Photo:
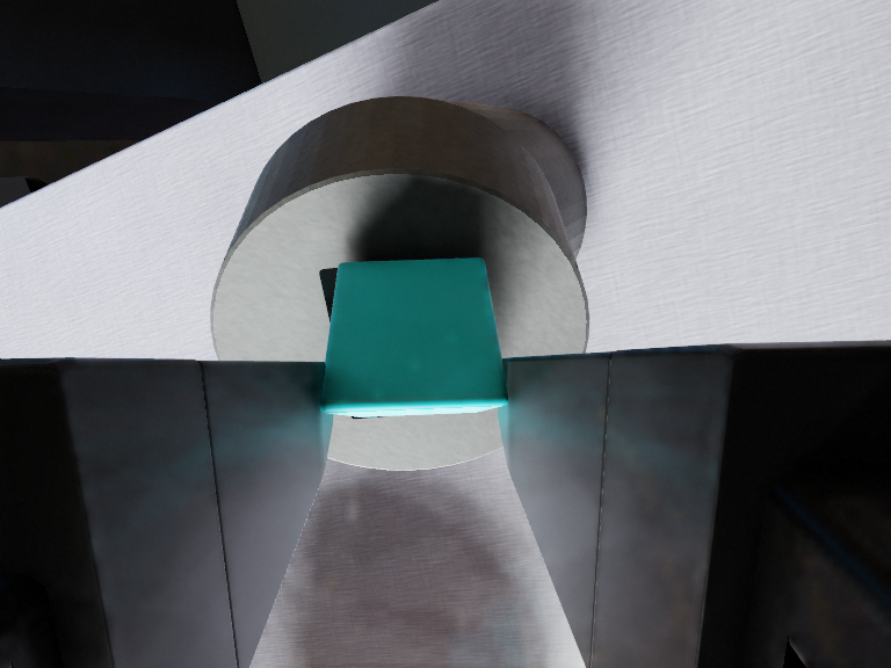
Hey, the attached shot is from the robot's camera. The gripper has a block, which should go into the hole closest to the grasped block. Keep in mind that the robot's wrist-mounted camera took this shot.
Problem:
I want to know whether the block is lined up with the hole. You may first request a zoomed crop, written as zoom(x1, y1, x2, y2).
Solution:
zoom(160, 110, 670, 620)
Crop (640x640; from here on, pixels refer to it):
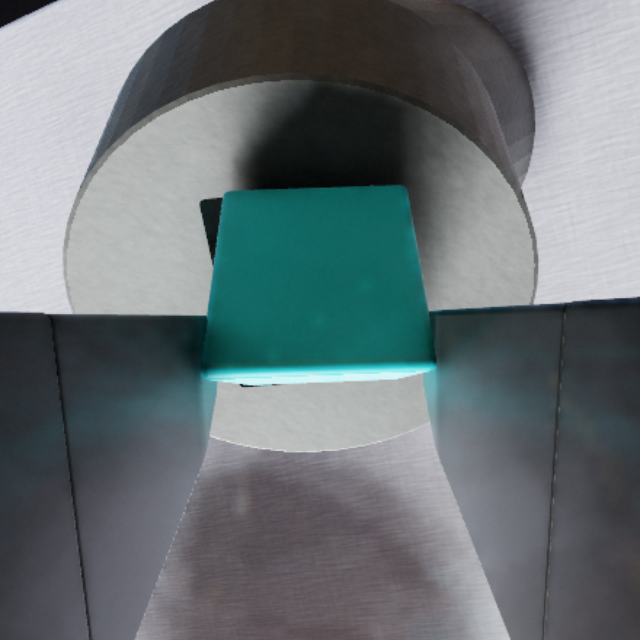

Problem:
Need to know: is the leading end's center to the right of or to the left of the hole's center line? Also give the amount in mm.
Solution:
2.7 mm right

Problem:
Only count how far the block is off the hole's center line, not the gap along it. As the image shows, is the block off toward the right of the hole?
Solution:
Yes

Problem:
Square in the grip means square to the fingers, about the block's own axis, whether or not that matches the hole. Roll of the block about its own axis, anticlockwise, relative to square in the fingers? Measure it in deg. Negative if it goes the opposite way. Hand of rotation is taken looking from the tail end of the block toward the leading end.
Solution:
1

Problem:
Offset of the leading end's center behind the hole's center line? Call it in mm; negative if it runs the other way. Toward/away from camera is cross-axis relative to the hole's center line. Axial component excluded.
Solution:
-3.9

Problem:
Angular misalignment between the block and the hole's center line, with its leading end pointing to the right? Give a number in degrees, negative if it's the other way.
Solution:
-1

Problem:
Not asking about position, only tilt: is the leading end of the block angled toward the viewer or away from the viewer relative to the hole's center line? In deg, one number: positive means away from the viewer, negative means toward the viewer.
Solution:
-1

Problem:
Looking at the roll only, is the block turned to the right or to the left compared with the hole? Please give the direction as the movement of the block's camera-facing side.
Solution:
Right

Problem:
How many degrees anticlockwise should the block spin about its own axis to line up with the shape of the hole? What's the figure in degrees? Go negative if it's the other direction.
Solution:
4

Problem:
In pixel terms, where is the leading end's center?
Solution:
(319, 288)

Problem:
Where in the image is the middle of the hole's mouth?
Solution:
(303, 294)

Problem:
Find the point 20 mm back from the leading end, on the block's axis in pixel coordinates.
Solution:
(321, 371)

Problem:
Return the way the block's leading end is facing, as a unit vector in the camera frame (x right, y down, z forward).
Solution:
[-0.05, -0.62, 0.79]

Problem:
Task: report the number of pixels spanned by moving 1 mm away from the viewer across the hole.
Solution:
4.5

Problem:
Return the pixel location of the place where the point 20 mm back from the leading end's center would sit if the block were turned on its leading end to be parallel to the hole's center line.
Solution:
(319, 370)

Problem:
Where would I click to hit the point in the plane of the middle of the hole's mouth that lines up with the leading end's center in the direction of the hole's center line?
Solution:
(319, 277)
